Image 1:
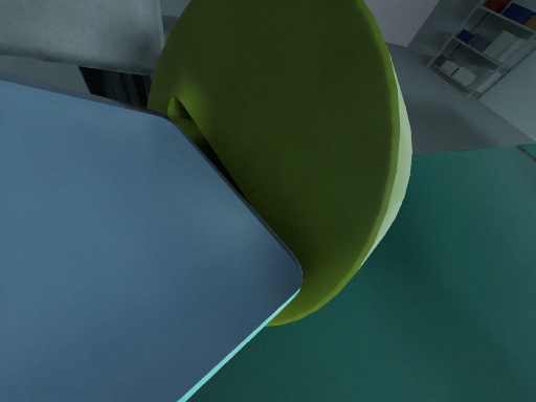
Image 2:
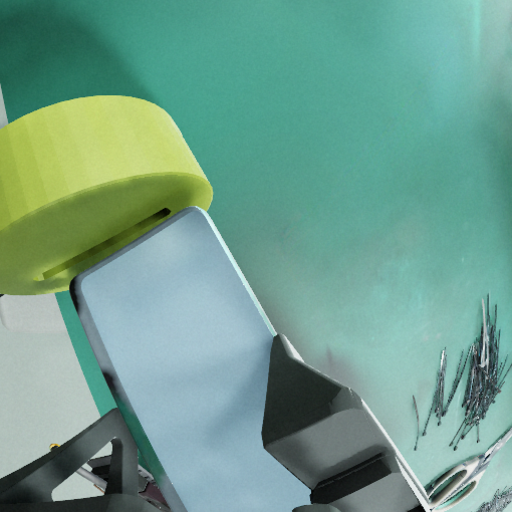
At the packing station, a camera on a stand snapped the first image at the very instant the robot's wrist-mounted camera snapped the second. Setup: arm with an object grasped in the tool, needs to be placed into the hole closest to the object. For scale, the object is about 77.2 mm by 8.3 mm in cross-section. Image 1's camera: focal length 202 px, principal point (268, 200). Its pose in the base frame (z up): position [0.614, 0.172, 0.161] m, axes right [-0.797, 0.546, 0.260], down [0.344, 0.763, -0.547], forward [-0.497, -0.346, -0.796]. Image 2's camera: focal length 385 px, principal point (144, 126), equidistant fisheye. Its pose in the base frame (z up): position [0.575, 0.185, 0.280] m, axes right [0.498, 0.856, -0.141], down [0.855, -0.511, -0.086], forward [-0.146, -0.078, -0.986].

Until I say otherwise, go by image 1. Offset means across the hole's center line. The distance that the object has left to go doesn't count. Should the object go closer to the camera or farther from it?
Farther
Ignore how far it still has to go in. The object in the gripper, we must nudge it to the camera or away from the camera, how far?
Away from the camera, 16 mm.
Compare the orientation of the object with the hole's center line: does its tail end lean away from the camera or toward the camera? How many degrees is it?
toward, 1°
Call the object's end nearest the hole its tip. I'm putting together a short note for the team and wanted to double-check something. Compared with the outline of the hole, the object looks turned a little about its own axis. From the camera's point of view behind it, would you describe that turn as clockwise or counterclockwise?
Counterclockwise
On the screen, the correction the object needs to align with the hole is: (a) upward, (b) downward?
(a) upward
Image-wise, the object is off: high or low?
Low
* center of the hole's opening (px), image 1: (208, 162)
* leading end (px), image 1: (219, 181)
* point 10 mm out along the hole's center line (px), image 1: (184, 160)
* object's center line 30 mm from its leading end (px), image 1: (97, 185)
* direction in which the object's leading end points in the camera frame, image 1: [0.60, -0.10, 0.79]
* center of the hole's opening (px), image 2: (98, 248)
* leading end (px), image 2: (128, 245)
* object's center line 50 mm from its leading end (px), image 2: (176, 344)
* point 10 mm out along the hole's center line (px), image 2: (105, 266)
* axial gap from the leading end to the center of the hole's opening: 8 mm
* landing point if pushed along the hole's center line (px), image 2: (122, 230)
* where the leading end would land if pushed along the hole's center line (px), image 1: (238, 181)
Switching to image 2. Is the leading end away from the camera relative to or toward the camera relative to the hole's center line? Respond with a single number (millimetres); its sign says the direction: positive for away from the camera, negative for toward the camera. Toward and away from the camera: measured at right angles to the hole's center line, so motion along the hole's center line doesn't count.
-11
